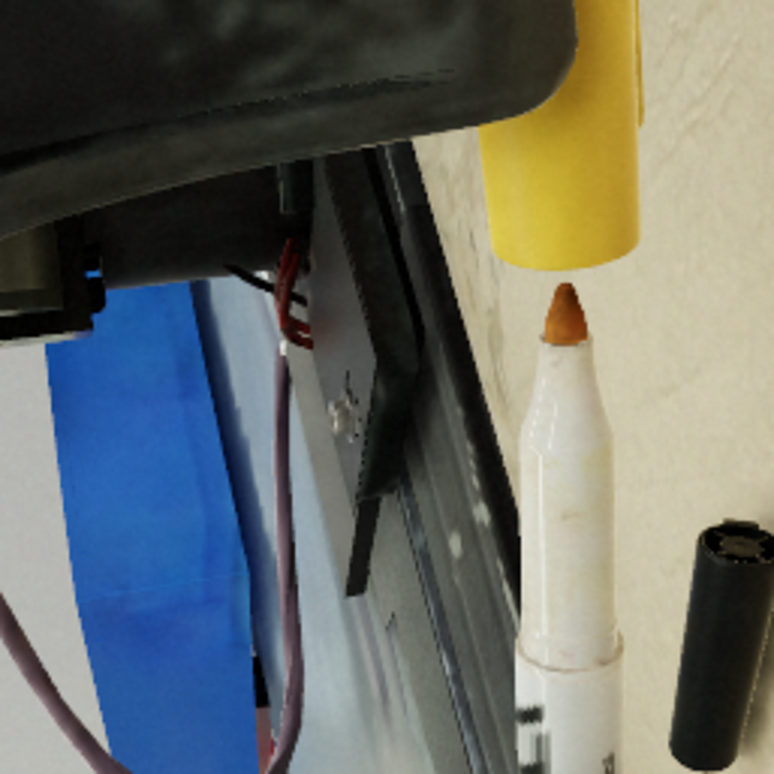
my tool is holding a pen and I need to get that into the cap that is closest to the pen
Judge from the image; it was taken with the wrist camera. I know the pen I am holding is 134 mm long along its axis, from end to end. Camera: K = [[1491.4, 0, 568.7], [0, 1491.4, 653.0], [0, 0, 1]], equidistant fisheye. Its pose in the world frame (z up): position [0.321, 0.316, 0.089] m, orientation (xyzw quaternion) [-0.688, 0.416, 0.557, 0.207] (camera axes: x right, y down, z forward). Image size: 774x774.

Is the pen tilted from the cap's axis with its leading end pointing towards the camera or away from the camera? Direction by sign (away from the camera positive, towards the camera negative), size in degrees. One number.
5
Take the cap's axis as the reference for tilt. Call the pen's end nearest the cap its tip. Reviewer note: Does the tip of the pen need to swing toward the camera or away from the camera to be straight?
The tip needs to swing 5° toward the camera.
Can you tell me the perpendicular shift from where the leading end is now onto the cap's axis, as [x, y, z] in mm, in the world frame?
[-0.2, -7.5, 2.2]
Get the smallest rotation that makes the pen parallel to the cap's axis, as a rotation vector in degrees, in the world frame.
[0, -5, -4]
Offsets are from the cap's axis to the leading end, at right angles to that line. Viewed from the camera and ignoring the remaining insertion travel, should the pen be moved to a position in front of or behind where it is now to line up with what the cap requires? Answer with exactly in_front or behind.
in_front
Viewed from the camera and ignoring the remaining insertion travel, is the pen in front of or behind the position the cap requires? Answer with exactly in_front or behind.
behind
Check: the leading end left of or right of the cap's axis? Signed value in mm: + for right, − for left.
-0.3
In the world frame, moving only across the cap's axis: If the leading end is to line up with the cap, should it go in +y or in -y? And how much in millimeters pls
-y, 7.5 mm
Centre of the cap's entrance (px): (566, 241)
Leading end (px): (565, 283)
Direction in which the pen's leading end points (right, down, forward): [-0.01, -0.83, -0.55]
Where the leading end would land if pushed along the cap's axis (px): (559, 202)
